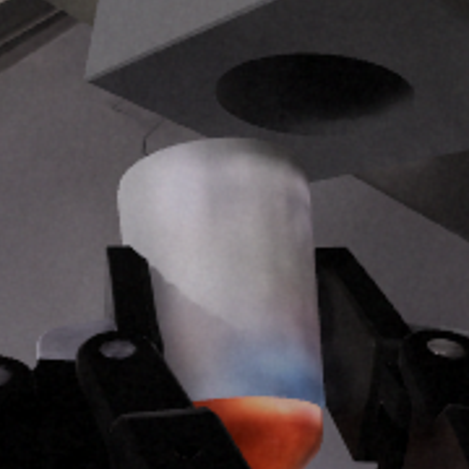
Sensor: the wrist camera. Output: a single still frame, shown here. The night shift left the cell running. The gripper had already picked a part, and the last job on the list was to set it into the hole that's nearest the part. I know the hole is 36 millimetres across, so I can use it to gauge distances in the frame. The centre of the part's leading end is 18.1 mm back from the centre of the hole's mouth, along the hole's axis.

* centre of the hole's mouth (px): (311, 98)
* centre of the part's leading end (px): (210, 181)
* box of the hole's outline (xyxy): [214, 53, 415, 136]
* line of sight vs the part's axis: 64 degrees
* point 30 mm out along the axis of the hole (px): (292, 250)
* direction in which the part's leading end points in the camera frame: [0.00, -0.93, 0.36]
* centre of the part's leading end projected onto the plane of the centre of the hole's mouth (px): (223, 93)
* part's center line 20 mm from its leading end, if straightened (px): (195, 282)

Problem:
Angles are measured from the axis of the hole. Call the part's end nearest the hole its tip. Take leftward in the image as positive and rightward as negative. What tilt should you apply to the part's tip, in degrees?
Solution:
-13°

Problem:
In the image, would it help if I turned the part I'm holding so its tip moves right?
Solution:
Yes

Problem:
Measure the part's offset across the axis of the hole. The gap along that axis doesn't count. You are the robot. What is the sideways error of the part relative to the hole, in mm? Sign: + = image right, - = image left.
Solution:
-16.3 mm

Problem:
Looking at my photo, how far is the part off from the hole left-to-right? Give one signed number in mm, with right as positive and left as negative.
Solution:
-16.3 mm

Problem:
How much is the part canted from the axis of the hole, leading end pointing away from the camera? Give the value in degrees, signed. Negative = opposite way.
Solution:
+7
